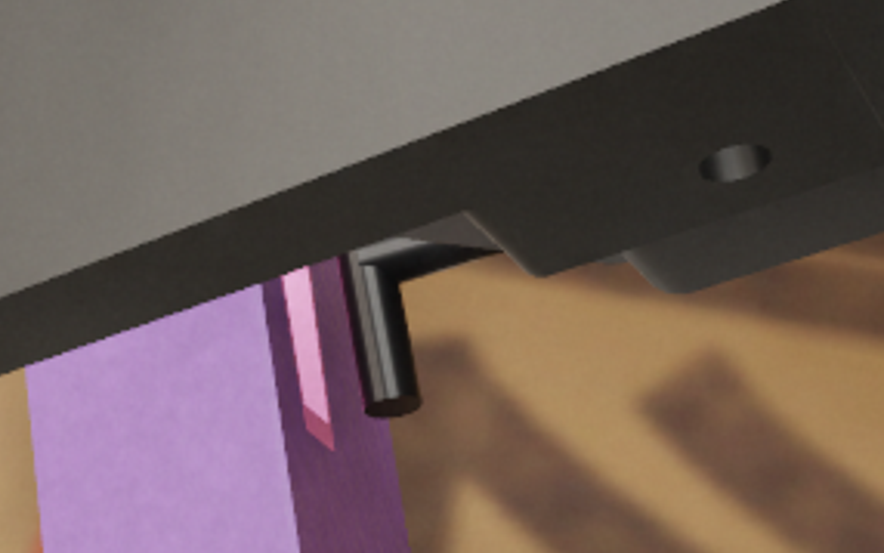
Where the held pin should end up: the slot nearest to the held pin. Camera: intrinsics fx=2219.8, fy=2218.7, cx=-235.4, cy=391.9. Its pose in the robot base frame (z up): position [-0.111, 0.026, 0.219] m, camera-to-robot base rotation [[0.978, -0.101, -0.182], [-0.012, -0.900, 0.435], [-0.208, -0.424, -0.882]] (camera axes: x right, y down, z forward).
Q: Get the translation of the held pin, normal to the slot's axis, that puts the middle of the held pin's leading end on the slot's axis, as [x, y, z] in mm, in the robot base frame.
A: [-0.7, 0.9, 1.8]

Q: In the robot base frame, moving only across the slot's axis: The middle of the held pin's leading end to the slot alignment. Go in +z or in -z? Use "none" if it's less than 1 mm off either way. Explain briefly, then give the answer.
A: Move down in the image ≈ -1.7 mm, along [0.17, -0.87, -0.45]
Move away from the camera ≈ -1.3 mm, along [0.31, 0.49, -0.82]
z: -1.7 × -0.45 + -1.3 × -0.82 = 1.8 mm
=> +z

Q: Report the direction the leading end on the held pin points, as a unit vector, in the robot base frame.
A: [-0.95, -0.02, -0.32]

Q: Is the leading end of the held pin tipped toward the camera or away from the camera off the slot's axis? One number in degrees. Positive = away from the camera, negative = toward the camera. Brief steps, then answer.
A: If it were straight, the held pin would be seen about 76° from end-on
It's seen about 78° from end-on
Its tail end leans 78 - 76 = 2° away from the camera, so its leading end points toward the camera
=> -2

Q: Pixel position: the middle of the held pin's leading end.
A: (337, 264)

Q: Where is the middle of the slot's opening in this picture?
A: (292, 256)

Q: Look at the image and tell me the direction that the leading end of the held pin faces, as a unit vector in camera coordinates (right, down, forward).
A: [-0.86, 0.25, 0.45]

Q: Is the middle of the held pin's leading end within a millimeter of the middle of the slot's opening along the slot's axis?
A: No

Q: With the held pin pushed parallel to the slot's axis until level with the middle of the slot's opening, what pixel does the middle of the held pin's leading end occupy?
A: (302, 274)

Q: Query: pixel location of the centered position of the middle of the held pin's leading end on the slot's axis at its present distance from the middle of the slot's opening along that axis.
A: (328, 245)

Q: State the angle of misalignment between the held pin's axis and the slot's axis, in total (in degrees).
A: 2 degrees
